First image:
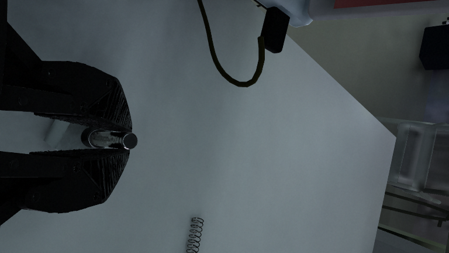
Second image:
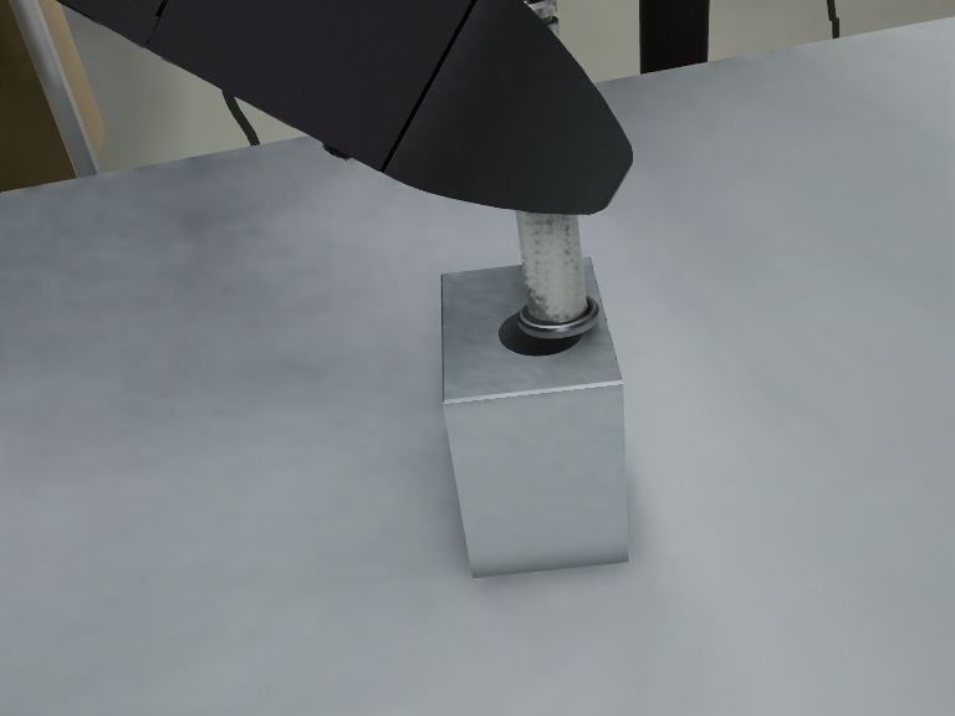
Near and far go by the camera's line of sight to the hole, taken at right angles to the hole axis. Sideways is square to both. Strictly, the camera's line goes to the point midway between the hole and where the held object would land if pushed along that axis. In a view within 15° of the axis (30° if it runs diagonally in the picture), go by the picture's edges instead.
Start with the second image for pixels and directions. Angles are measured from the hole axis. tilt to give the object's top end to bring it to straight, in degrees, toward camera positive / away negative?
+6°

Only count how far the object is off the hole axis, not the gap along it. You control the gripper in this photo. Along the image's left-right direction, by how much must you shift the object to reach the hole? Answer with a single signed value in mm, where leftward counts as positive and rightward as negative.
+3.4 mm

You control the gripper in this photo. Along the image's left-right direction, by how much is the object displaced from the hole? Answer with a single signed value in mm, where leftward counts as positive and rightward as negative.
-3.4 mm

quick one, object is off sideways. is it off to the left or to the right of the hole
to the right

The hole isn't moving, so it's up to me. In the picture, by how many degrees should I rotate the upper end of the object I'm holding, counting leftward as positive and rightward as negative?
-2°

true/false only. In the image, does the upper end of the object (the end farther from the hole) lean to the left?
true

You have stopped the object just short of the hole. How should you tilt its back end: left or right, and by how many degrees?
Right, 2°
